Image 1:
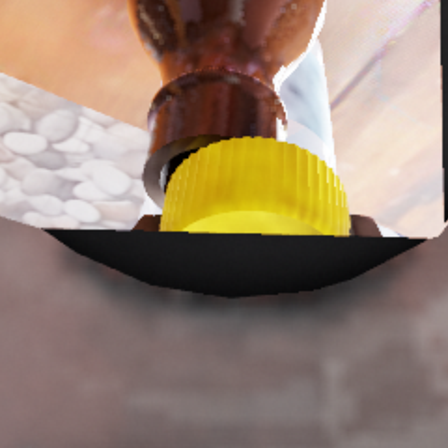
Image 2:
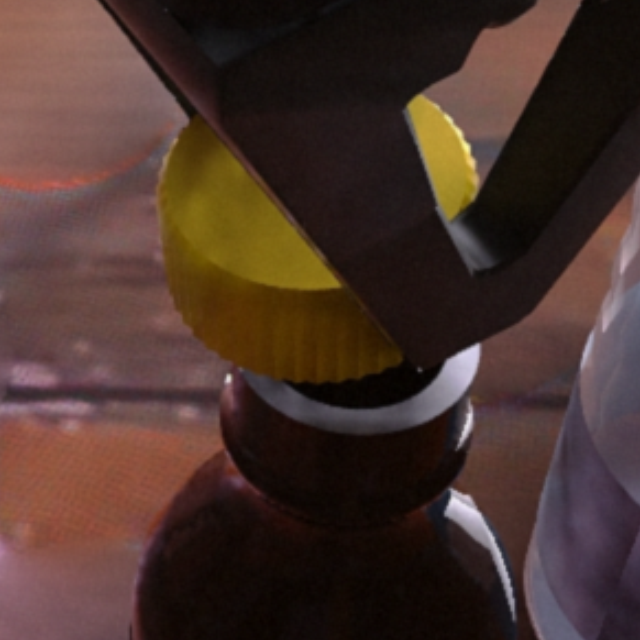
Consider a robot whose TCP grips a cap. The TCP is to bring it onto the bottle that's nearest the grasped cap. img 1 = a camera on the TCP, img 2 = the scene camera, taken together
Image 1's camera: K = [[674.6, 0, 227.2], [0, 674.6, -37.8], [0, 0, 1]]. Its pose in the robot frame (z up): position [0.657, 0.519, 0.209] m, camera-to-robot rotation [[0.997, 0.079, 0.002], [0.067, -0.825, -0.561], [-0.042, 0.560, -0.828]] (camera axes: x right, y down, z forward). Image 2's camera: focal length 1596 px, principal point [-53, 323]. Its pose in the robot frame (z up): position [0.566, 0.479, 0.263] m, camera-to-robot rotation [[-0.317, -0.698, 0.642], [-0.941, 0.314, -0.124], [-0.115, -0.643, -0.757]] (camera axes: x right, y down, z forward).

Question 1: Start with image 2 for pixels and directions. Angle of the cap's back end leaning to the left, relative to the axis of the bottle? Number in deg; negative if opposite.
4
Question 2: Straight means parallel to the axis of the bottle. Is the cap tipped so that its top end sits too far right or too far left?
left
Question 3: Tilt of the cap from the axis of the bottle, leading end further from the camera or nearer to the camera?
further
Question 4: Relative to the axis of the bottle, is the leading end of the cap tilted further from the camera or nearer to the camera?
further
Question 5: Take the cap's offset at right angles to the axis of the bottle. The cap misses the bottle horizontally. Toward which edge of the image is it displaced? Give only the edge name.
left
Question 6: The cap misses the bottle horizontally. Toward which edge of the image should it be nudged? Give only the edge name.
right
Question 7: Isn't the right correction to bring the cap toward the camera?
Yes
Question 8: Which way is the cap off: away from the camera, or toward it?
away
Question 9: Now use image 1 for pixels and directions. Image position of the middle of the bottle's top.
[213, 183]
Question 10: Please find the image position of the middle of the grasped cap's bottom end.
[256, 205]
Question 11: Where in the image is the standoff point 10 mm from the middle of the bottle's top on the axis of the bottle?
[209, 233]
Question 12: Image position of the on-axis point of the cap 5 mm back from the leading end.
[255, 229]
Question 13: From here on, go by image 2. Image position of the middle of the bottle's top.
[353, 336]
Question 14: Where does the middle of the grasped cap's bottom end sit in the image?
[315, 261]
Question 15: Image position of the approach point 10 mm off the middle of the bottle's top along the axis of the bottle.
[361, 272]
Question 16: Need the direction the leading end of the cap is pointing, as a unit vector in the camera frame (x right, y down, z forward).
[0.20, 0.59, 0.78]
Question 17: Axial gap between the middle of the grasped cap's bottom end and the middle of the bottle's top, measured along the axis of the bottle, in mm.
4 mm
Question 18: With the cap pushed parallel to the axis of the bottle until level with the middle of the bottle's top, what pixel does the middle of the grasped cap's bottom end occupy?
[313, 288]
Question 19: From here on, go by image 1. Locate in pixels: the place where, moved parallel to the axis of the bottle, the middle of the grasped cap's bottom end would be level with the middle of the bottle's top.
[256, 184]
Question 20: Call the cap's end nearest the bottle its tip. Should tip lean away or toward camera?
toward
